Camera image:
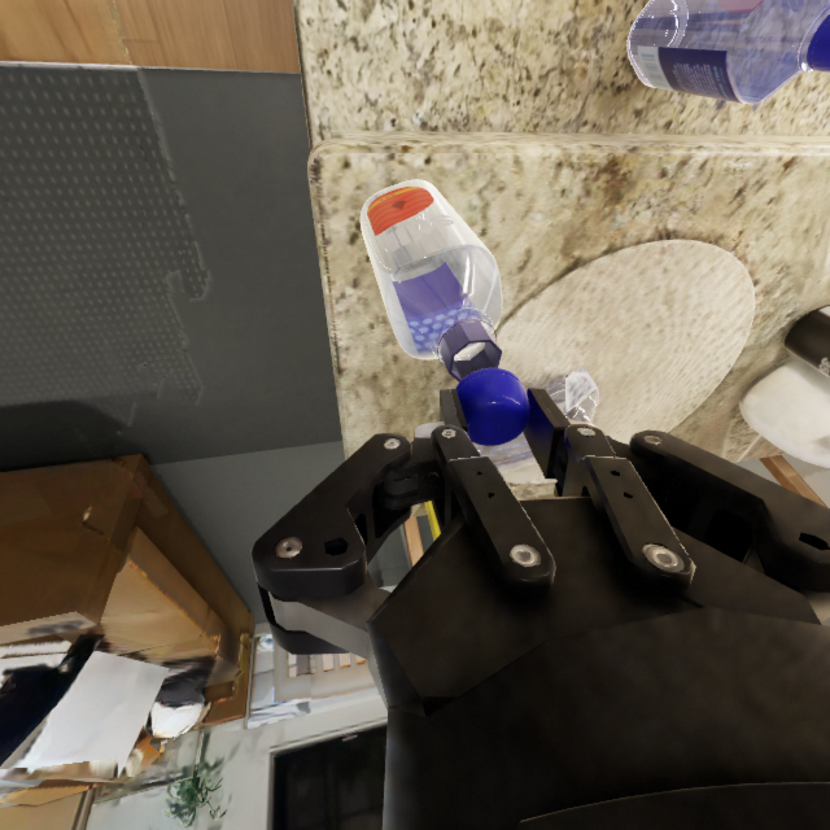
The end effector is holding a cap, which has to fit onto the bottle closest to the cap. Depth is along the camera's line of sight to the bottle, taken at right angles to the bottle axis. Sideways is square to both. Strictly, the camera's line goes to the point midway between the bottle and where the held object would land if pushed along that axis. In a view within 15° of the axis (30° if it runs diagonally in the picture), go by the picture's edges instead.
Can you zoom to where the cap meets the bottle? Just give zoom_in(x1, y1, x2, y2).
zoom_in(410, 300, 560, 450)
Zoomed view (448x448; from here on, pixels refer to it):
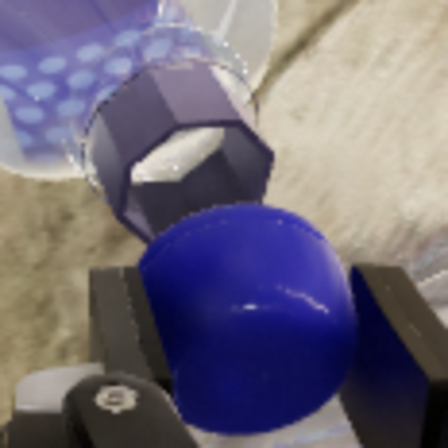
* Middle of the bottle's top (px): (195, 187)
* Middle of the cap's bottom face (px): (231, 280)
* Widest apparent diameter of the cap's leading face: 209 px
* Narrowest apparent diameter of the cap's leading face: 150 px
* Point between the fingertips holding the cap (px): (236, 330)
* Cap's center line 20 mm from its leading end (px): (252, 376)
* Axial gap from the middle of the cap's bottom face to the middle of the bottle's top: 16.4 mm
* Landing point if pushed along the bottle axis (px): (197, 213)
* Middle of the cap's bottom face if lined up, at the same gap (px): (230, 254)
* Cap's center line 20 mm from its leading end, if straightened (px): (280, 374)
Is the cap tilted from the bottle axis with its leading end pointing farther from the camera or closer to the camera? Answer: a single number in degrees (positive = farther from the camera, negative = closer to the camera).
5
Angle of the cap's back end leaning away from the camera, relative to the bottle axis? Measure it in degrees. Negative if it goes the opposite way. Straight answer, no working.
-5
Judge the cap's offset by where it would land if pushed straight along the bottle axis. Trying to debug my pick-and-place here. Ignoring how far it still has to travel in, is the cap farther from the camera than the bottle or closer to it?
Farther
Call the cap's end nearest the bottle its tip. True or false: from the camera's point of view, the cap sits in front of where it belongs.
False
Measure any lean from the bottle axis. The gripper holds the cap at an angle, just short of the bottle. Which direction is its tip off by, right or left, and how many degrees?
Right, 10 degrees
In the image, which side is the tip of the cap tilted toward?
Right
